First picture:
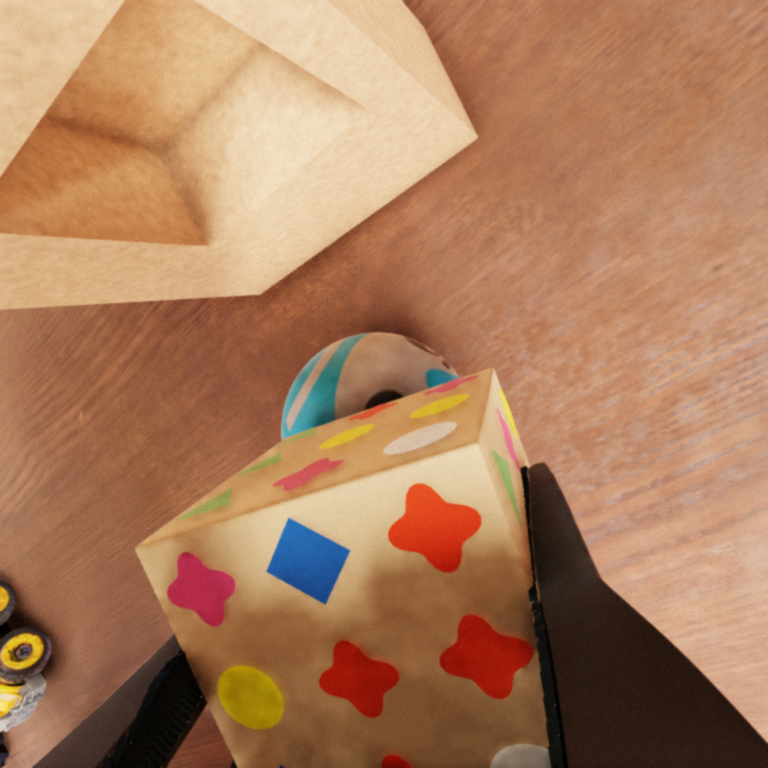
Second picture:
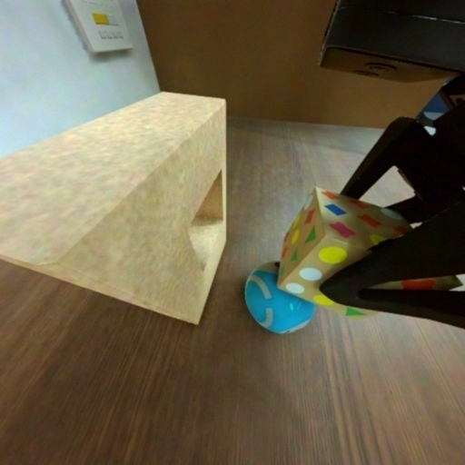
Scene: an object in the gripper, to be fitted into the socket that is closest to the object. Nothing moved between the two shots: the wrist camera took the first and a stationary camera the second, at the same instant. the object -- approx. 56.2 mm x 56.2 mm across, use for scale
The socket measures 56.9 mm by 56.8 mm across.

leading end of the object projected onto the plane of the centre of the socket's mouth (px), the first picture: (206, 147)
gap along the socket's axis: 61 mm
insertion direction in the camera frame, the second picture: [-0.97, -0.22, 0.12]
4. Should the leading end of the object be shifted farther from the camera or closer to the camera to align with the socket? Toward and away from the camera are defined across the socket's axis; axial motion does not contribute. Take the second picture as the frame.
closer
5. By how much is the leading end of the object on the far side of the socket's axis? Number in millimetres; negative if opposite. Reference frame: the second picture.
3
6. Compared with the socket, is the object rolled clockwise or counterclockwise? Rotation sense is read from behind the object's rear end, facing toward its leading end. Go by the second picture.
clockwise
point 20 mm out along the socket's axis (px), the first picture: (234, 255)
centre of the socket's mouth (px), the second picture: (211, 223)
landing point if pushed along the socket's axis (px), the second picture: (214, 218)
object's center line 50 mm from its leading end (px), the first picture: (439, 666)
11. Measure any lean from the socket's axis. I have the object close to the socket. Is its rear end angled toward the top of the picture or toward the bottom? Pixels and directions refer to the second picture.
Bottom
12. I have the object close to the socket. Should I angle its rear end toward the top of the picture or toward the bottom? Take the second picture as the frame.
Top
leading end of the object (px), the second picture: (295, 236)
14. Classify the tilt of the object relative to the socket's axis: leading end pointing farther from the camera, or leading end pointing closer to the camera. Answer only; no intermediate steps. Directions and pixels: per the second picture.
farther
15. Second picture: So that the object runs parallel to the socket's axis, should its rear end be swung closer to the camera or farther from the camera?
farther
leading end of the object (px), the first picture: (346, 436)
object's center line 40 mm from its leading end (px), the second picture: (353, 257)
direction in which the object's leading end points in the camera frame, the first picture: [-0.36, -0.93, -0.10]
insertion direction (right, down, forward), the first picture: [-0.44, -0.90, 0.02]
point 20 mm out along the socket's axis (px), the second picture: (238, 229)
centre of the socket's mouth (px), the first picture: (189, 163)
